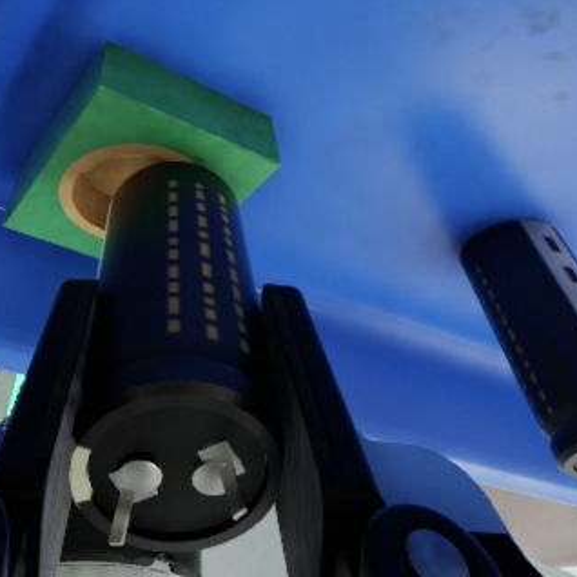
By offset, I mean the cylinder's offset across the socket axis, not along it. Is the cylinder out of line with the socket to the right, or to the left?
right

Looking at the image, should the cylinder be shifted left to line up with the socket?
Yes

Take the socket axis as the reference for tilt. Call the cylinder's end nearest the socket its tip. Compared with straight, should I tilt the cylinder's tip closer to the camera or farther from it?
Closer to the camera.

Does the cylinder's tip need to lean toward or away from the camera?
It needs to lean toward the camera.

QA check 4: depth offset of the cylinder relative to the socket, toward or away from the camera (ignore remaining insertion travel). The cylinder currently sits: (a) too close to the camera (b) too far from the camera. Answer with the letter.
a
